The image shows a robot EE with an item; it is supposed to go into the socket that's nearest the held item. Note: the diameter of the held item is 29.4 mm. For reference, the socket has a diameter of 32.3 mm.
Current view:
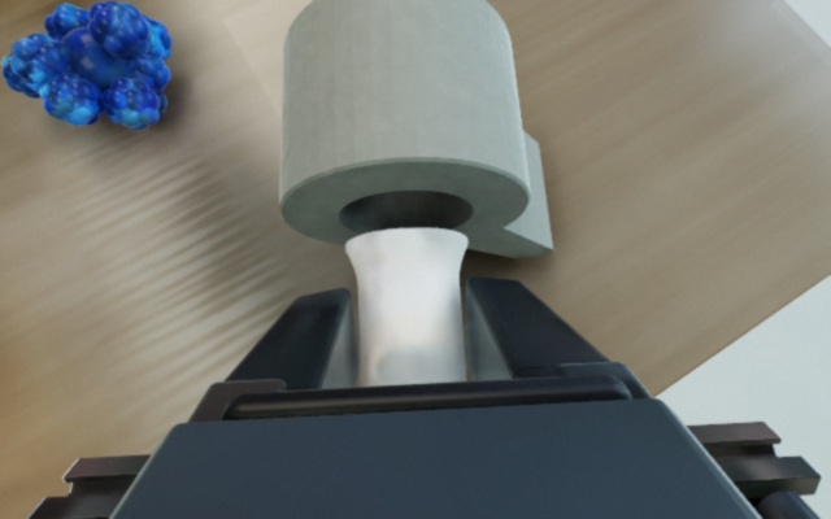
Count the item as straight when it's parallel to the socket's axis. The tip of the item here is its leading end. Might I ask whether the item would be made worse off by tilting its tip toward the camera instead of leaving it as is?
Yes
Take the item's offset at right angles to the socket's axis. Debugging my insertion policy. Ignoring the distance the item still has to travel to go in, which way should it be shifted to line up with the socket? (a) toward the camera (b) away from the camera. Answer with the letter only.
a
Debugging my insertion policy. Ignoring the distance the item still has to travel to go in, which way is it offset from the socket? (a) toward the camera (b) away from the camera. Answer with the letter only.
b
